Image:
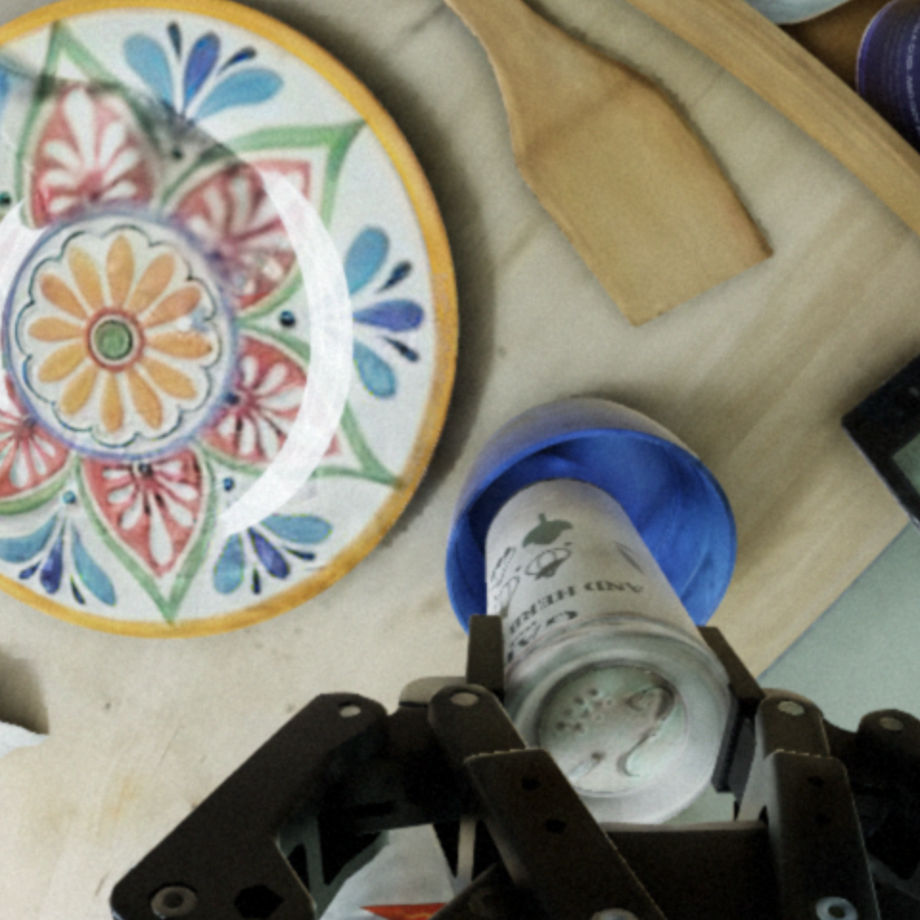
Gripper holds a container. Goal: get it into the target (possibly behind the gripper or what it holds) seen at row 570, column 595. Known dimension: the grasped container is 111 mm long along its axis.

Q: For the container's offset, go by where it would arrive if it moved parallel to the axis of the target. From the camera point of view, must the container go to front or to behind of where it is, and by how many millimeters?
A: To behind, 22 mm
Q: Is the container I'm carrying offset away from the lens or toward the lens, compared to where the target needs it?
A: It's offset toward the lens.
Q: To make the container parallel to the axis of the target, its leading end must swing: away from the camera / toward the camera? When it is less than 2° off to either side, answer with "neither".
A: toward
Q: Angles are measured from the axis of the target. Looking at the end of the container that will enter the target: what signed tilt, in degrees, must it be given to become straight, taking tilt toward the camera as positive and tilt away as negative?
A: 11°
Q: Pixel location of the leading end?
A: (561, 550)
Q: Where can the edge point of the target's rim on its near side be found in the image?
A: (558, 442)
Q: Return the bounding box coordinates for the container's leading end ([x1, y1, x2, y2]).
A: [485, 476, 635, 620]
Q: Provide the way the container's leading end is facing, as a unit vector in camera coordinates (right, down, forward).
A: [-0.01, -0.37, 0.93]
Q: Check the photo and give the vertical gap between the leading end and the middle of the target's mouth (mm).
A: 16
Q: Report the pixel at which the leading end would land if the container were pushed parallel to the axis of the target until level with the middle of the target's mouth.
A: (554, 527)
